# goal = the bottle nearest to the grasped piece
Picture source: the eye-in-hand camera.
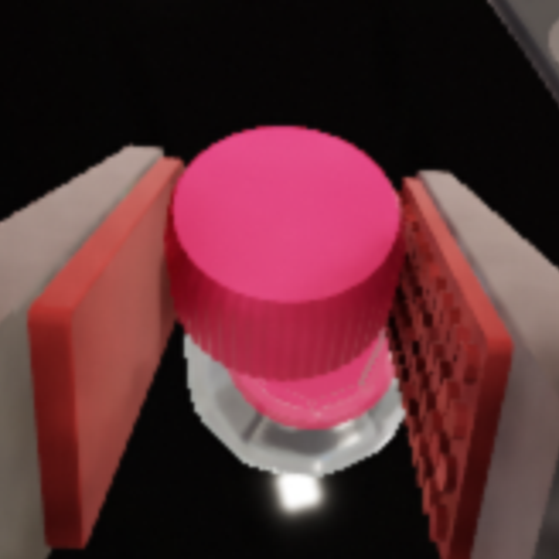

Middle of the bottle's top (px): (316, 330)
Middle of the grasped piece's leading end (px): (283, 284)
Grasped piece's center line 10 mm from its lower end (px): (285, 239)
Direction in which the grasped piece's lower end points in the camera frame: [-0.08, 0.50, 0.86]

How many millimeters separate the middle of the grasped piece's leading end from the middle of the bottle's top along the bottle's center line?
Can't tell exactly from nearly end-on: probably 11 to 25 mm. A side view would settle it.
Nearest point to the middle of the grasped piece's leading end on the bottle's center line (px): (320, 322)
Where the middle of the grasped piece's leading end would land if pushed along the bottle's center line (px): (283, 297)

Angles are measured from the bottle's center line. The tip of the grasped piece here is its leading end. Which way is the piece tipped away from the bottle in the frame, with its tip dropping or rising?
dropping

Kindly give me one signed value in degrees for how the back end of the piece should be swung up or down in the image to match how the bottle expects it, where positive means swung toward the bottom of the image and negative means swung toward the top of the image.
+26.6°

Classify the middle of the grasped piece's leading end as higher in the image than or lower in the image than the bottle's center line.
Higher

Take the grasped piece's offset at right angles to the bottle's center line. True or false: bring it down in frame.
True

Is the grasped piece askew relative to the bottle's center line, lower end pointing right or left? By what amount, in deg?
1.7° left
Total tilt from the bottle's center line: 26.6°
